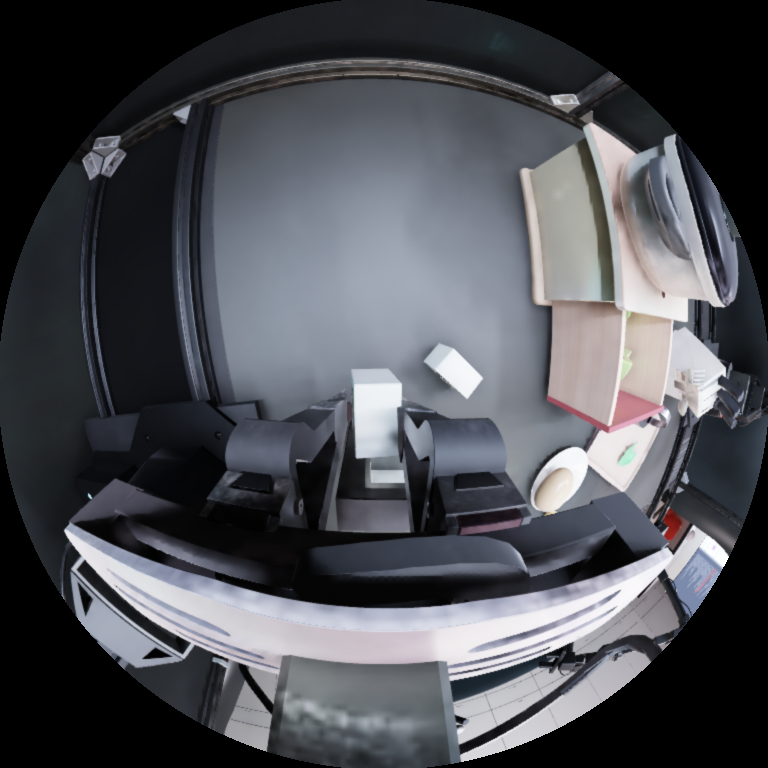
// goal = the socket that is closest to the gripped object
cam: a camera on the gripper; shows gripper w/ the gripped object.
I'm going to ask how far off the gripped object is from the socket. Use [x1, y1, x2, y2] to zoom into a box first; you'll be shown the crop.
[290, 360, 470, 540]
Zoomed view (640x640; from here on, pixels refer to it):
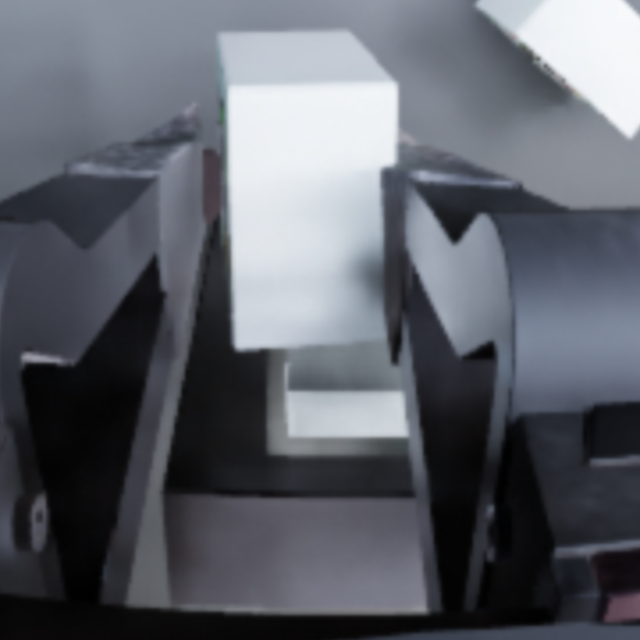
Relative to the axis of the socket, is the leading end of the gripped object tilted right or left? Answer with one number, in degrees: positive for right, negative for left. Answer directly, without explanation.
2
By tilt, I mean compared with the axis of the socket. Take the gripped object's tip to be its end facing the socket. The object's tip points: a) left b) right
b
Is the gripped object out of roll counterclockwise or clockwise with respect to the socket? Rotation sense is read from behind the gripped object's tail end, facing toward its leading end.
counterclockwise
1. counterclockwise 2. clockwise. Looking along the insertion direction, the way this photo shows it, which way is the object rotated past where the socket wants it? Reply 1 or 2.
1
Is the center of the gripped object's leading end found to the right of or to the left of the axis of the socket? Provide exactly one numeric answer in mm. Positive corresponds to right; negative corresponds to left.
-10
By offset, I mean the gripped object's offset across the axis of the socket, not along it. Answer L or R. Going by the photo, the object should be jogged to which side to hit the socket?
R
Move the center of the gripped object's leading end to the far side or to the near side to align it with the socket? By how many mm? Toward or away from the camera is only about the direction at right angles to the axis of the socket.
near side, 1 mm
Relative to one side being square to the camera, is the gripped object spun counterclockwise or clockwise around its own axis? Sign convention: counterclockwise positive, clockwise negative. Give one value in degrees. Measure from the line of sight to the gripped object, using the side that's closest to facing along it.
7
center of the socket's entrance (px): [361, 369]
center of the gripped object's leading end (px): [296, 291]
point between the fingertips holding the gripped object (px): [296, 173]
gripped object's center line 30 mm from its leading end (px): [296, 97]
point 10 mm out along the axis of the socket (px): [365, 312]
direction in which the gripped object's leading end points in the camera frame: [-0.01, 0.97, 0.25]
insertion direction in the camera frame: [-0.04, 0.97, 0.25]
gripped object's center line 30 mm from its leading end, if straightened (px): [302, 98]
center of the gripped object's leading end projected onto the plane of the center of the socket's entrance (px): [294, 361]
